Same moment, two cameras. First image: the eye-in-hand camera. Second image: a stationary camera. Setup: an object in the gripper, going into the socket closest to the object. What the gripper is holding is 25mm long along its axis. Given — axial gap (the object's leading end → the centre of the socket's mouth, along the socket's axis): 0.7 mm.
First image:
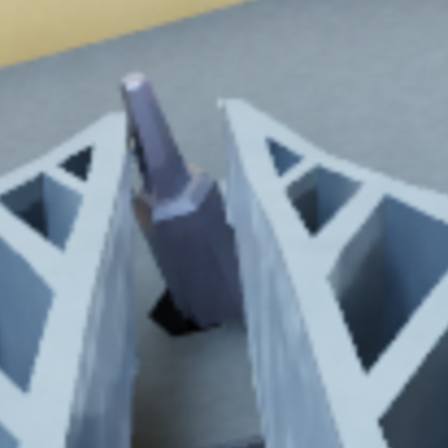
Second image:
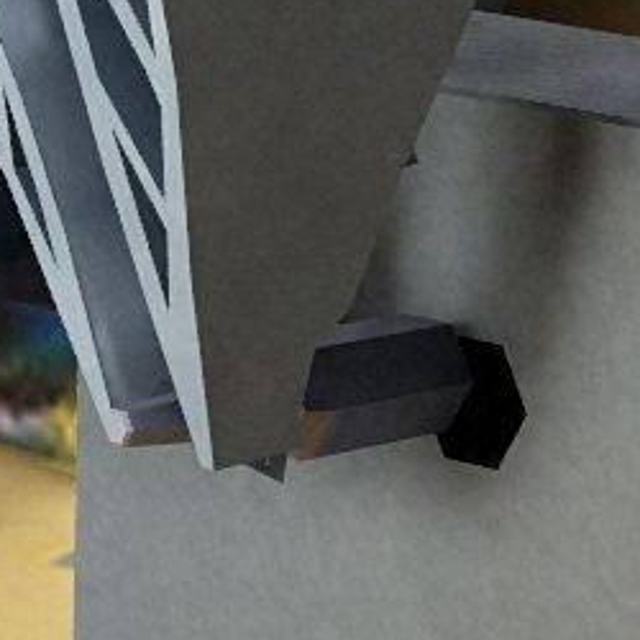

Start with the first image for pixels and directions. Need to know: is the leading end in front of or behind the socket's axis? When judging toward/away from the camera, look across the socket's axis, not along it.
in front
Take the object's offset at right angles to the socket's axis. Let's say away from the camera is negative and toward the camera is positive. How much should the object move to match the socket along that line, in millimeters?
-1.9 mm
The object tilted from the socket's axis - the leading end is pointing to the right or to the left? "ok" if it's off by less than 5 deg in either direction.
ok
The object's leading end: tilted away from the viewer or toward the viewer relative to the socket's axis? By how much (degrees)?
away, 0.4 deg
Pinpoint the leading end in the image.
(220, 303)
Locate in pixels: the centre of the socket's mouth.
(193, 304)
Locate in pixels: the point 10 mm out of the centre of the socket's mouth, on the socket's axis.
(160, 219)
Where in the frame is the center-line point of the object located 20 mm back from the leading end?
(143, 125)
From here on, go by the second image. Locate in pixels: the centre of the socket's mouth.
(473, 401)
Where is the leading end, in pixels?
(434, 370)
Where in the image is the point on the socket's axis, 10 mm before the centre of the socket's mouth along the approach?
(348, 427)
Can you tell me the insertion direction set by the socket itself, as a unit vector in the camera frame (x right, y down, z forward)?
[0.55, -0.11, 0.83]
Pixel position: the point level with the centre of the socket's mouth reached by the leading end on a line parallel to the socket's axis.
(442, 368)
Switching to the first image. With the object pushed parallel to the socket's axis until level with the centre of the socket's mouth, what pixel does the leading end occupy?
(222, 308)
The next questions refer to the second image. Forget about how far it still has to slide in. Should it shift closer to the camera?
Yes
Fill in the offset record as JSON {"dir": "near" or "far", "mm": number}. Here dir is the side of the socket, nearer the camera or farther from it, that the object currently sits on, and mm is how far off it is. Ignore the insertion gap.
{"dir": "far", "mm": 1.8}
